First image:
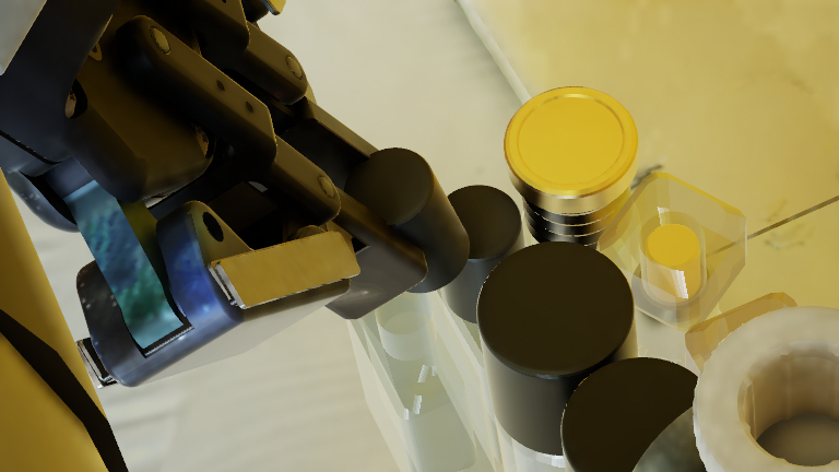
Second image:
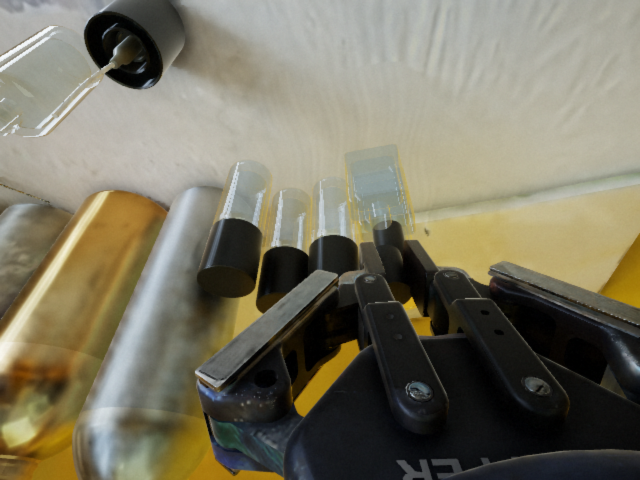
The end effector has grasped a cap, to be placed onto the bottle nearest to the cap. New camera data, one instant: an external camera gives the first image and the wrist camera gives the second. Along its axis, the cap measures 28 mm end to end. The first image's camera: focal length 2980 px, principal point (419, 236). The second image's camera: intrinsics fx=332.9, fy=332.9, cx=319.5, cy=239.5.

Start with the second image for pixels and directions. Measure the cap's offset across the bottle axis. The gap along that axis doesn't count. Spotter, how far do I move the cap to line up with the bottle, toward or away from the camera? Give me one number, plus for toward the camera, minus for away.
+7 mm

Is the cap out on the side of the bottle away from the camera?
Yes

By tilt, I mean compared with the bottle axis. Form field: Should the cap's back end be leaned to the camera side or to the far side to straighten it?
The back end should be leaned 10° to the far side.

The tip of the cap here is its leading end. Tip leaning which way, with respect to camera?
Away from the camera.

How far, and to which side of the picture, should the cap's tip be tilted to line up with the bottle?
4° to the right

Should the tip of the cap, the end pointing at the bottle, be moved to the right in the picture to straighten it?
Yes

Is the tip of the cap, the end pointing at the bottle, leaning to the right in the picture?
No

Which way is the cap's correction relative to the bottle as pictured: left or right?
Right

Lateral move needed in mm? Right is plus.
1 mm
